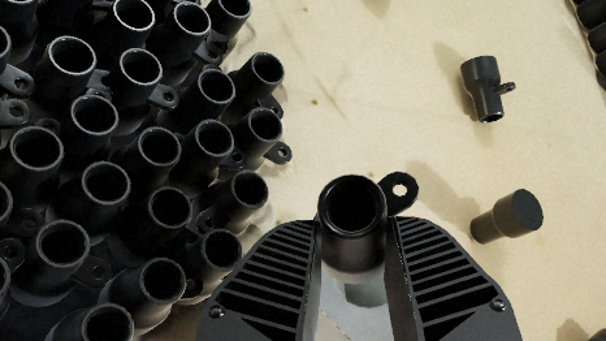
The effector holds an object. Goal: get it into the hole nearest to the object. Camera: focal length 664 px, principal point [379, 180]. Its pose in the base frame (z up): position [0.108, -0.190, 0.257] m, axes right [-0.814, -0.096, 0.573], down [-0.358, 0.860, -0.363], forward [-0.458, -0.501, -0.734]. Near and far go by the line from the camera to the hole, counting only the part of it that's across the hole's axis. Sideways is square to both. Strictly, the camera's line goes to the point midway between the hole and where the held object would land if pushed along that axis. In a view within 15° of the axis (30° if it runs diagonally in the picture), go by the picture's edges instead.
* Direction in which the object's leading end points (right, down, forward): [-0.01, 0.34, 0.94]
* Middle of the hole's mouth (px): [369, 270]
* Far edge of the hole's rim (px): [351, 240]
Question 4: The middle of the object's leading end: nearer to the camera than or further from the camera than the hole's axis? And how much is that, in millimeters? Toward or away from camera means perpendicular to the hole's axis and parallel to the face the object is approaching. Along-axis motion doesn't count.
Nearer, 0.5 mm
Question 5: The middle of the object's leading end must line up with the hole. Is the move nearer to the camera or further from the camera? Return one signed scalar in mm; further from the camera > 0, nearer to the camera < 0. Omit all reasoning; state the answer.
0.5
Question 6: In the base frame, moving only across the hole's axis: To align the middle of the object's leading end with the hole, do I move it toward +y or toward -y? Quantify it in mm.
-y, 0.1 mm
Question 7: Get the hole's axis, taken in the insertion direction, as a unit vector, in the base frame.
[-0.67, -0.14, -0.73]
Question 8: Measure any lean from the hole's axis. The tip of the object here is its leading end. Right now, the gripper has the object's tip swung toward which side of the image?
Left
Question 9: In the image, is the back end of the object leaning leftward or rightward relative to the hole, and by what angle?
Rightward, 6°
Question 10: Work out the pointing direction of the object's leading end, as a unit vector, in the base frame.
[-0.54, -0.18, -0.82]
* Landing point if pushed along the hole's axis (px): [371, 271]
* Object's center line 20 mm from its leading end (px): [353, 227]
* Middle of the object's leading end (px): [355, 243]
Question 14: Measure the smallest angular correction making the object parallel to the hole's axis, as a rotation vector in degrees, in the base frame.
[1, 9, -3]
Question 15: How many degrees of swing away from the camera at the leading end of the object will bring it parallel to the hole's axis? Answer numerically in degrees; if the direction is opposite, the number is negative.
-7
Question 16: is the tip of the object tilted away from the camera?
yes
